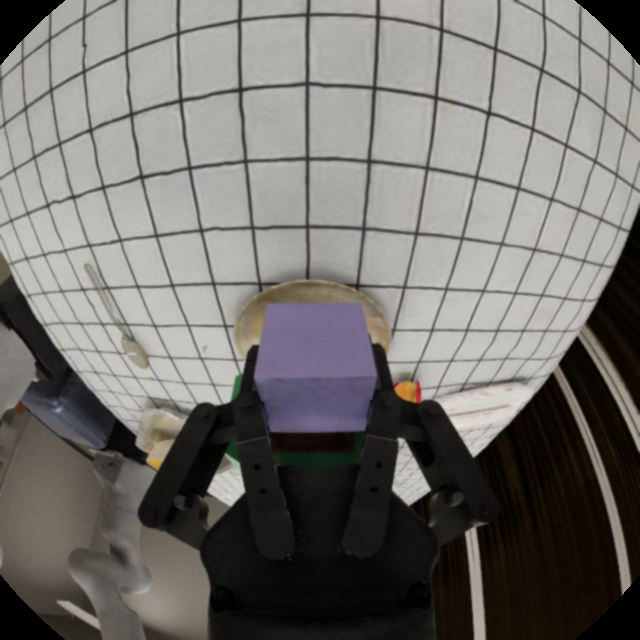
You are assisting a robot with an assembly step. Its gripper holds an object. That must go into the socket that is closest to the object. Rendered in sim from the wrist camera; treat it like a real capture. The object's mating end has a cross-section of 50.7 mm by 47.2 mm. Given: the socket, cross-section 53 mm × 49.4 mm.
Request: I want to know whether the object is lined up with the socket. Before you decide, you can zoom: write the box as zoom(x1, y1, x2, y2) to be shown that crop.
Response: zoom(220, 260, 440, 480)
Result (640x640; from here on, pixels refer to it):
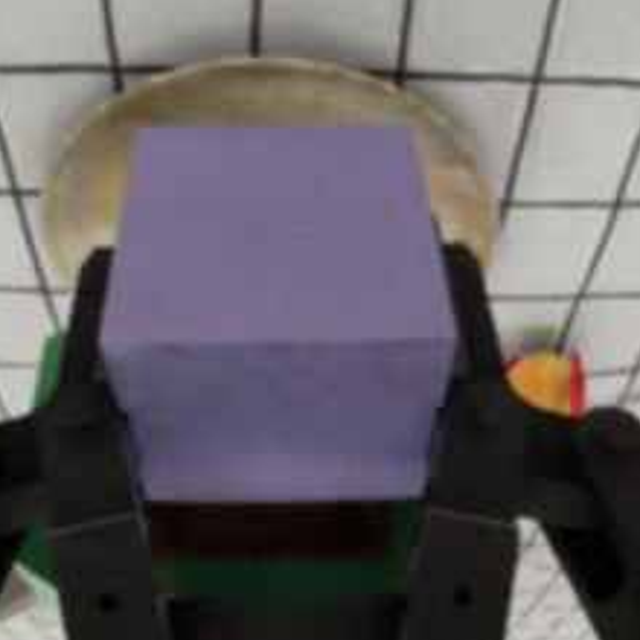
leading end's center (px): (283,399)
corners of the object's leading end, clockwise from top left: (164,309), (398,306), (424,499), (145,503)
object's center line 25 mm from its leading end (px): (282,319)
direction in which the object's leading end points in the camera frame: [-0.01, 0.76, 0.65]
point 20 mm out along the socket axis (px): (241,392)
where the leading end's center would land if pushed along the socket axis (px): (283,434)
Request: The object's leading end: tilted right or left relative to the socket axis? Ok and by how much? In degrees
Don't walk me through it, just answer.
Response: 0 degrees
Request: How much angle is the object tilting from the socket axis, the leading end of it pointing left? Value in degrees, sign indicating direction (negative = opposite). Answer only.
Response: 0
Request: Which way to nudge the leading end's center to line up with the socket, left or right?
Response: left
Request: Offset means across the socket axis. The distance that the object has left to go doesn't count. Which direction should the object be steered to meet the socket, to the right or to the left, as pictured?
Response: It should be steered to the left.
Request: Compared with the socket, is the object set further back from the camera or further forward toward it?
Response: Further back
